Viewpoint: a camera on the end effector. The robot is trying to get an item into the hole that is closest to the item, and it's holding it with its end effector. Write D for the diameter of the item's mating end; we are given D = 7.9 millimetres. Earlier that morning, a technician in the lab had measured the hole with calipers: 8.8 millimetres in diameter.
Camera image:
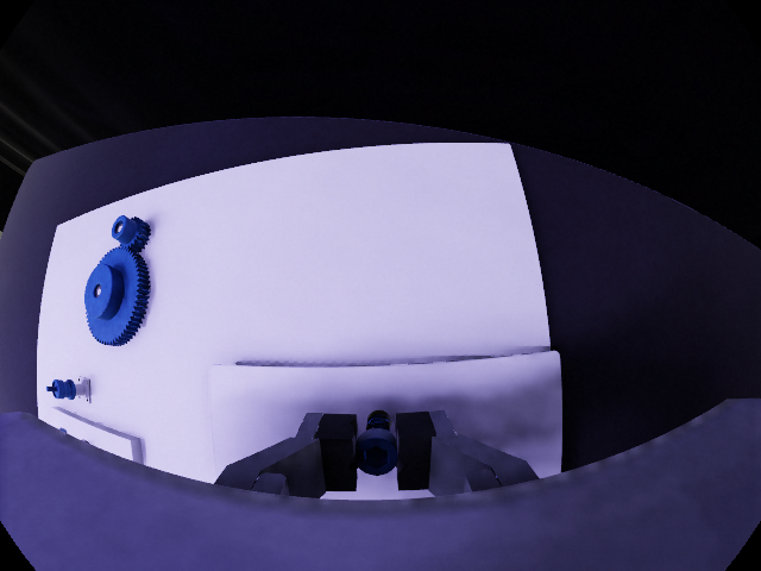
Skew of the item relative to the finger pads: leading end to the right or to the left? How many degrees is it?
1.4° right

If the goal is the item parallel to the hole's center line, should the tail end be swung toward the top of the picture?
yes

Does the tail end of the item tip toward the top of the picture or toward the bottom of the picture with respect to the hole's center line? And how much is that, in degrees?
9.0° down

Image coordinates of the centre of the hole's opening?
(379, 421)

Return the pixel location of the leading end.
(378, 423)

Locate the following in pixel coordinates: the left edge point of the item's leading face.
(367, 423)

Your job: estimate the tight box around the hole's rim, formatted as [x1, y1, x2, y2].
[367, 410, 391, 432]

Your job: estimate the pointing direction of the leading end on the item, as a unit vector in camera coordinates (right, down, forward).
[0.01, 0.09, 1.00]

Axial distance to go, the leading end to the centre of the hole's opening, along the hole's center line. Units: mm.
Can't tell exactly when looking along the axis: probably 4 to 17 mm. A side view would settle it.

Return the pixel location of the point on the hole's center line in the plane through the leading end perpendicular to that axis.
(378, 424)

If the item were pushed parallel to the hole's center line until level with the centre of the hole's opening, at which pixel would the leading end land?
(379, 420)

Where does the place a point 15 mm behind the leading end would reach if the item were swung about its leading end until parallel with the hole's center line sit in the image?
(374, 432)
